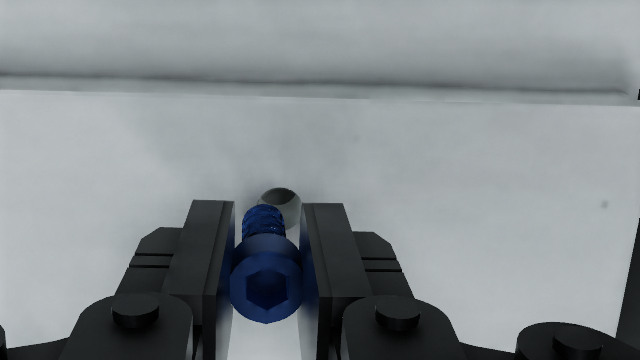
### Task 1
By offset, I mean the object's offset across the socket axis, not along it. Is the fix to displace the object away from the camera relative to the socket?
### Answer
No

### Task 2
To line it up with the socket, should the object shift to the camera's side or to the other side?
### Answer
the camera's side

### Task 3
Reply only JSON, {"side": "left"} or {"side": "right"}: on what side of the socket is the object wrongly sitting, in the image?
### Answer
{"side": "left"}

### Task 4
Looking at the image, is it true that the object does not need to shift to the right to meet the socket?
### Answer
No

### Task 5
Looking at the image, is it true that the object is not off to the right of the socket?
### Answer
Yes
